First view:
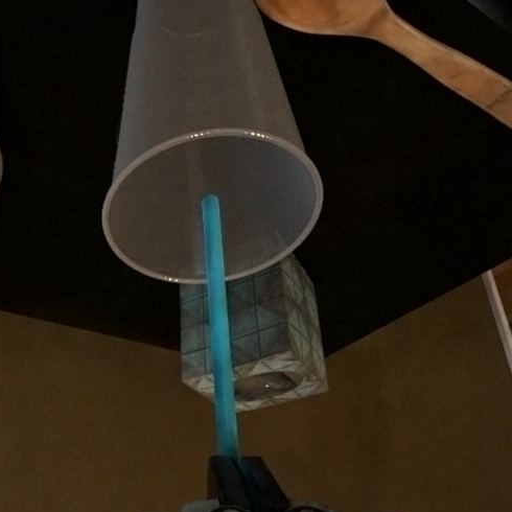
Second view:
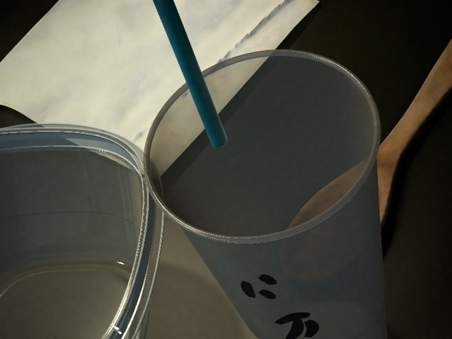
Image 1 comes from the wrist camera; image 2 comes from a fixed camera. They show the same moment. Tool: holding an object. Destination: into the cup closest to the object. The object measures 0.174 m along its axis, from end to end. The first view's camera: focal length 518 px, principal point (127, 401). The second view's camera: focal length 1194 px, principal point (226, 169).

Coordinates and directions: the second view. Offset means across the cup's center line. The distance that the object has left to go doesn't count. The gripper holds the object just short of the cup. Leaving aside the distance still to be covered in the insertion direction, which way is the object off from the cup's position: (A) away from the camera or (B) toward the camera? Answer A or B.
A

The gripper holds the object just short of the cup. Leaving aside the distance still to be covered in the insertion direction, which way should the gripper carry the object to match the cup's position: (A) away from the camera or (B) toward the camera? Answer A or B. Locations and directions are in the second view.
B

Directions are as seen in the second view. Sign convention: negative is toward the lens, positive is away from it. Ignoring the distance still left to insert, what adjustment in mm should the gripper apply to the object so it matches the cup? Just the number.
-4.5

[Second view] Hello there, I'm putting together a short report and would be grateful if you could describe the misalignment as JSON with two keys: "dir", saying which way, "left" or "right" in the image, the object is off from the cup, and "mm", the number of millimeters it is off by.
{"dir": "left", "mm": 15.3}
